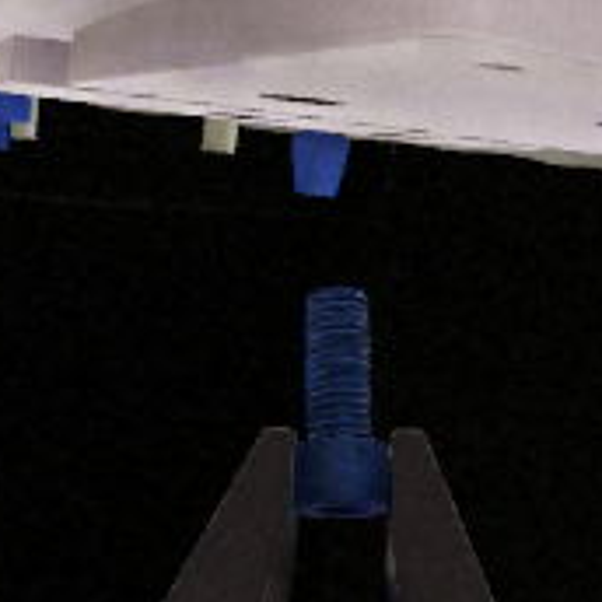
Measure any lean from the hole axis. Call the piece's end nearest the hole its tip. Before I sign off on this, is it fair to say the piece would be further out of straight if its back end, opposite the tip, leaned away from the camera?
No
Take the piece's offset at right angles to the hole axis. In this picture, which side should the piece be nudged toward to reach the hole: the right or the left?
It should be nudged toward the left.
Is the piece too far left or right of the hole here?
right
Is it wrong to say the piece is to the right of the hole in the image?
No
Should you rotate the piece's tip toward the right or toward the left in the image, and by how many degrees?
Toward the right, 6°
